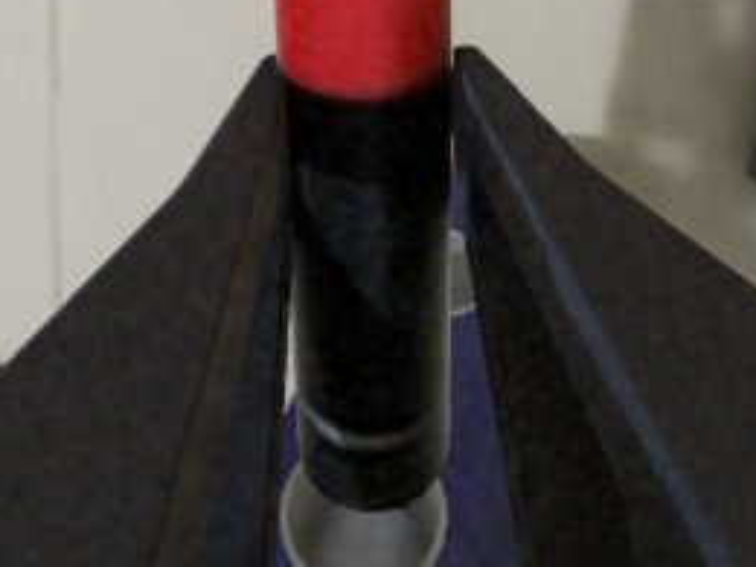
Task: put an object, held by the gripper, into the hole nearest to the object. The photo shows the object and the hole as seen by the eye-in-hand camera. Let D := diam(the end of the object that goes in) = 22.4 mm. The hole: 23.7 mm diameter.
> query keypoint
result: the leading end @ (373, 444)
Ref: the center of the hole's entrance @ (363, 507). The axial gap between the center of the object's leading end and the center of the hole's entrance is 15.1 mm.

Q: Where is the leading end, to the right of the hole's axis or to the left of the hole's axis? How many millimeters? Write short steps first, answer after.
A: Leading end at (373, 444), hole at (363, 507)
Gap along the axis ≈ 15.1 mm
Pushed straight in, it lands at (373, 519)
Its miss has a component of 10.3 px to the right
Scale that way ≈ 6.4 px/mm
Offset = 10.3 / 6.4 = 1.6 mm
Final answer: Right, 1.6 mm

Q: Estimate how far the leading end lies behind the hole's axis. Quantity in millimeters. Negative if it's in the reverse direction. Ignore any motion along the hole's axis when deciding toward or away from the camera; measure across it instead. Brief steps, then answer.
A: Leading end at (373, 444), hole at (363, 507)
Gap along the axis ≈ 15.1 mm
Pushed straight in, it lands at (373, 519)
Its miss has a component of 12.7 px toward the viewer
Scale that way ≈ 6.66 px/mm
Offset = 12.7 / 6.66 = 1.9 mm
Final answer: -1.9

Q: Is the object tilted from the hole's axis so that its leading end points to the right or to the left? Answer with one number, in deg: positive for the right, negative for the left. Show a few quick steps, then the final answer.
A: Leading end at (373, 444)
50 mm back along its center line: (365, 152)
If it were straight, that would be at (373, 154)
The difference has a component of 7.3 px to the left
At about 7.47 px/mm, that's 7.3 / 7.47 = 1.0 mm
Its tail end leans asin(1.0 / 50) = 1° that way, so its leading end points to the right
Final answer: 1
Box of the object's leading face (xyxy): [300, 380, 446, 520]
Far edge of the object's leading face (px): (372, 380)
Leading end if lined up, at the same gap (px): (362, 432)
